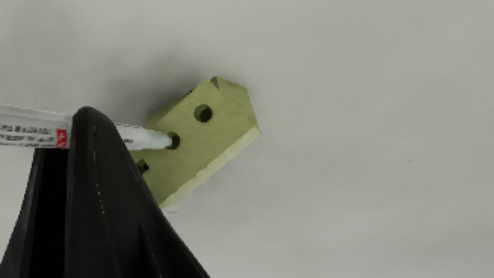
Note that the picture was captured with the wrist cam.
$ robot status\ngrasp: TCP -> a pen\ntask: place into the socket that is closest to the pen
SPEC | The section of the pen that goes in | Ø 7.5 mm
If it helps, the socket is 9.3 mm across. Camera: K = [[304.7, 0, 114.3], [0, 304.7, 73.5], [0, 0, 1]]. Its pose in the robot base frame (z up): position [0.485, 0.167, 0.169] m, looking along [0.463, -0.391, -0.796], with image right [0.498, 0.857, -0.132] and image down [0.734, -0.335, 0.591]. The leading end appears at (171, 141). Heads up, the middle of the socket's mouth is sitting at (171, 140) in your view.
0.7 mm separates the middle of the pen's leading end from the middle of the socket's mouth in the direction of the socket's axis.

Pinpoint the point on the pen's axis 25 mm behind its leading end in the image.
(147, 139)

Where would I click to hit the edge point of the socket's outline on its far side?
(163, 138)

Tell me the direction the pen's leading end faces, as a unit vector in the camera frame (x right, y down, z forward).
[0.59, 0.22, 0.78]

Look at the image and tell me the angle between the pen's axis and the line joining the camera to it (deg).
25.6

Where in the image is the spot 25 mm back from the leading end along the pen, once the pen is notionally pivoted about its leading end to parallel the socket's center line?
(153, 136)

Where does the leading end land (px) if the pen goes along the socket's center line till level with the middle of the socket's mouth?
(172, 141)

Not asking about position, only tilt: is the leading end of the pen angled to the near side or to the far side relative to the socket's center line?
Near side

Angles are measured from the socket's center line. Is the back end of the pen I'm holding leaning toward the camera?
No.

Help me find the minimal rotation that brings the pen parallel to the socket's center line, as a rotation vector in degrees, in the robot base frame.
[-4, -1, -6]

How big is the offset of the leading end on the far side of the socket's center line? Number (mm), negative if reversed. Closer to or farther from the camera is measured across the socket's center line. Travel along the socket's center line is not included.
-0.5

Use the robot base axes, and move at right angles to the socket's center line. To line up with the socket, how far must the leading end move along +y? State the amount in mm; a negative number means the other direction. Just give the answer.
-0.4

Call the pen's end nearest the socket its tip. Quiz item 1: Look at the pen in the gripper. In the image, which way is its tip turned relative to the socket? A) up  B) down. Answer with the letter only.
A

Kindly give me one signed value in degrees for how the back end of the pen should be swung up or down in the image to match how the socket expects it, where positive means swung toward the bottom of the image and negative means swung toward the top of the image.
-3.8°

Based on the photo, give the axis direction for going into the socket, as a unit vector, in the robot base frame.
[0.82, 0.00, -0.57]

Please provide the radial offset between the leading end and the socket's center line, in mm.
0.6
